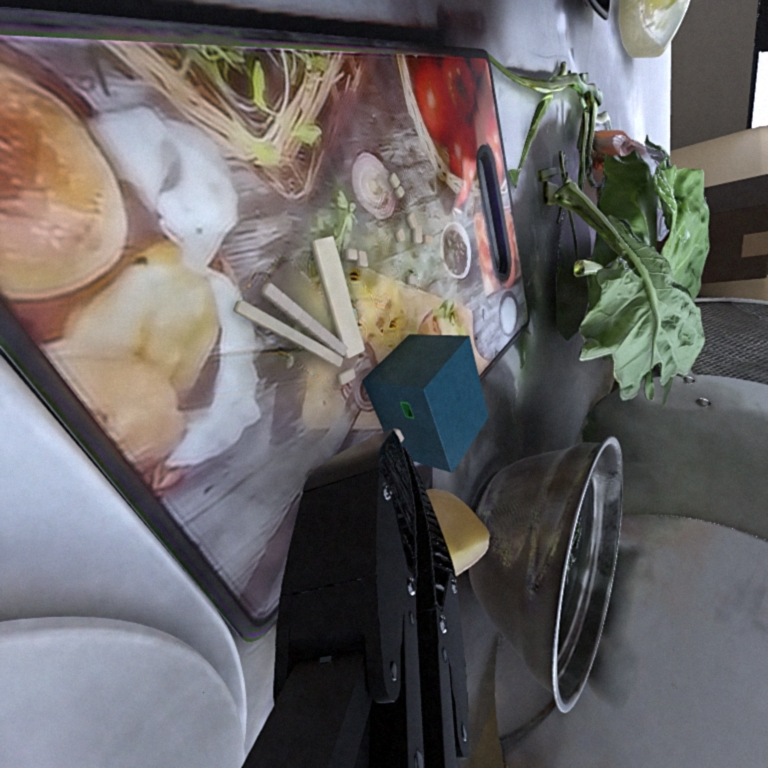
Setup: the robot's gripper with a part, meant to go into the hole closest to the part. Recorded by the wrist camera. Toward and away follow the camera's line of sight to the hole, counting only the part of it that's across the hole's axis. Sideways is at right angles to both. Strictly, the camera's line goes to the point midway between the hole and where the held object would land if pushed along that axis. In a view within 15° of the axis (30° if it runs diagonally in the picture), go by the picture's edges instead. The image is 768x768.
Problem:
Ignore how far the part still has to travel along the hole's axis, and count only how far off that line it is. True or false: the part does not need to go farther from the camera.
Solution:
True
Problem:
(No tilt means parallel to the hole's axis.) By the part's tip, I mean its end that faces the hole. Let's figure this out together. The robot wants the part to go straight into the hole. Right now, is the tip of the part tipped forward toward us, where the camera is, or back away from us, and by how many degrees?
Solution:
Forward toward us, 8 degrees.
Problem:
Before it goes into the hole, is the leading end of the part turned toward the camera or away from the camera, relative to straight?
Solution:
toward
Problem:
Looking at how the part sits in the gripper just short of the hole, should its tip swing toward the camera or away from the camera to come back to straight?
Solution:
Its tip should swing 8° away from the camera.
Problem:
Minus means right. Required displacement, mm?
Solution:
3.9 mm
